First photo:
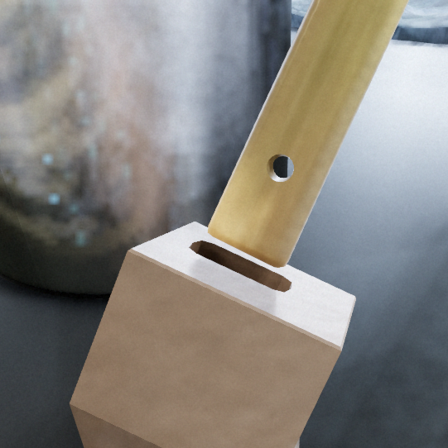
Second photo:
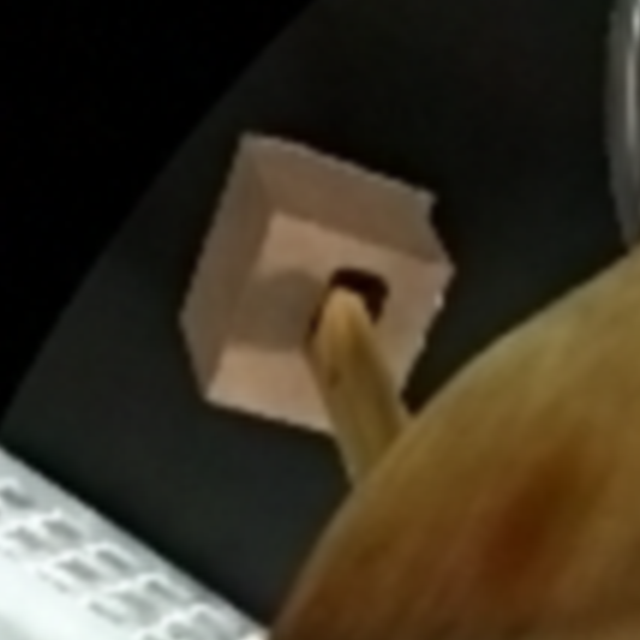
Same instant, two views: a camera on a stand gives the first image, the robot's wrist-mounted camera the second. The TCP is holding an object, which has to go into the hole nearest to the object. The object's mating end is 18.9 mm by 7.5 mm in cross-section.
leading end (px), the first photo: (244,251)
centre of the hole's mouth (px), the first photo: (242,265)
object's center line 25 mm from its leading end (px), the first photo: (293,146)
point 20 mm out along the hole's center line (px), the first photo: (276,184)
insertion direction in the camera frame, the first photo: [-0.41, 0.88, 0.23]
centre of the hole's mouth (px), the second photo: (345,321)
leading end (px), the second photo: (331,325)
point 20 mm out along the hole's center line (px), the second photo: (365,370)
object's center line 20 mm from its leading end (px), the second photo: (351,377)
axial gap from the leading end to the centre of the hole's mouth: 0.42 cm
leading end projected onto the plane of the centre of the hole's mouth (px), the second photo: (328,315)
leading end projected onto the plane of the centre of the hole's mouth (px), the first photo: (237,268)
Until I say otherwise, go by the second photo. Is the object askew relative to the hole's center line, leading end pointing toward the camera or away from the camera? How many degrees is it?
1° toward
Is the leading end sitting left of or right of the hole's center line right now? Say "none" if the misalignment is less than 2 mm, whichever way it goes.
left
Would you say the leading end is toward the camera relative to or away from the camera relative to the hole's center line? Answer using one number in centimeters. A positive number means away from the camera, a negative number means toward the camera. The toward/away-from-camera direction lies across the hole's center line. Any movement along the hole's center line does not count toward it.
-0.25
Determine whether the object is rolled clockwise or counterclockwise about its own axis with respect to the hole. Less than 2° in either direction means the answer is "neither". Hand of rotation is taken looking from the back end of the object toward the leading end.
neither
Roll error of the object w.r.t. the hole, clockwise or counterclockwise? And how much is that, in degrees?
1° counterclockwise
